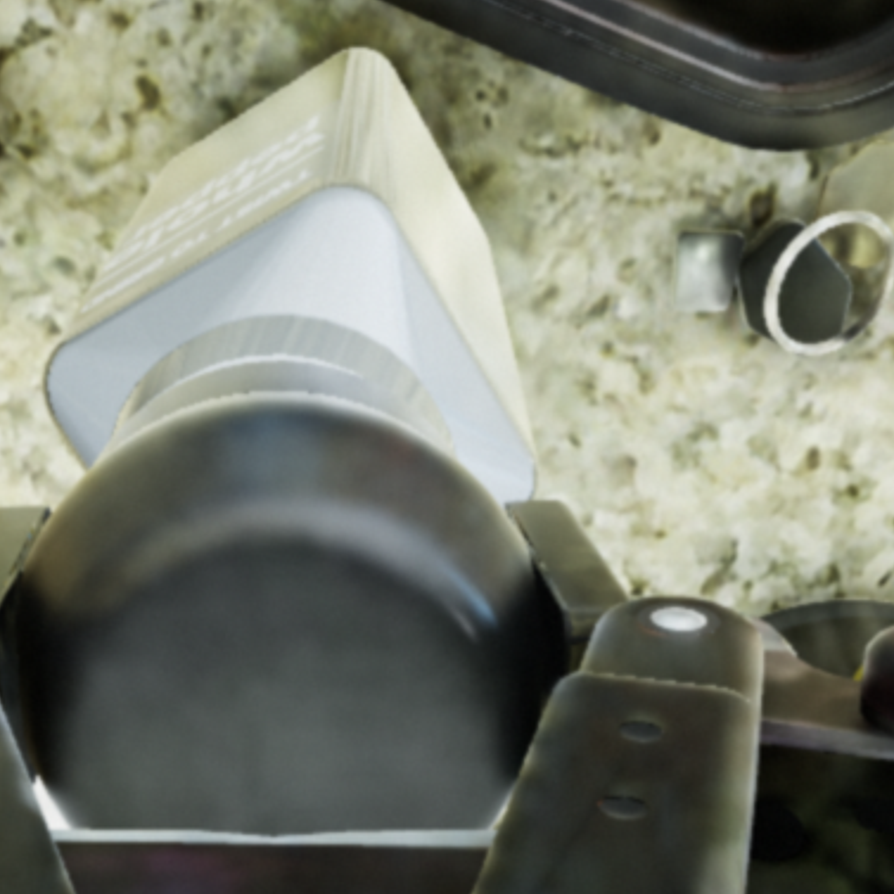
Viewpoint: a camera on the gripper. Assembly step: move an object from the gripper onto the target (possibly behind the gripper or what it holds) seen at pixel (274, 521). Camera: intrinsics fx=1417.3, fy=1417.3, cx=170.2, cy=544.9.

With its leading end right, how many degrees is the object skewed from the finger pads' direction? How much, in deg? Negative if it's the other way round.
0
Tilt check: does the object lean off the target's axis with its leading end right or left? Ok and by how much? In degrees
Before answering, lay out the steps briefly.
Leading end at [275, 556]
30 mm back along its center line: [277, 676]
If it were straight, that would be at [254, 700]
The difference has a component of 19.2 px right
At about 10.32 px/mm, that's 19.2 / 10.32 = 1.9 mm
Its rear end leans asin(1.9 / 30) = 4° that way, so its leading end points left
Answer: left, 4°
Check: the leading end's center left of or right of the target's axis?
right
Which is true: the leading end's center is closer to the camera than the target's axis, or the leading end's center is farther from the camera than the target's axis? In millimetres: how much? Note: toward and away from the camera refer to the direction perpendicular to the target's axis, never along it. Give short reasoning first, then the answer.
Leading end at [275, 556], target at [274, 521]
Gap along the axis ≈ 5.7 mm
Pushed straight on, it lands at [278, 534]
Its miss has a component of 12.5 px farther from the camera
Scale that way ≈ 7.45 px/mm
Offset = 12.5 / 7.45 = 1.7 mm
Answer: farther, 1.7 mm
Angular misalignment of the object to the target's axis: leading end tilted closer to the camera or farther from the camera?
farther
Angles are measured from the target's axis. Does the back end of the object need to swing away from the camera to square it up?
Yes
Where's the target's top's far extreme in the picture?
[251, 669]
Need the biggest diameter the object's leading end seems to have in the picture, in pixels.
408 px
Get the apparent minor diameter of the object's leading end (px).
374 px
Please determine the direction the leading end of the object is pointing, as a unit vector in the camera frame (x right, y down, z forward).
[0.06, -0.38, 0.92]
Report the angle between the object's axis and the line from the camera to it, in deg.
23°
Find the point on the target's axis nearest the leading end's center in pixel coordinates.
[270, 543]
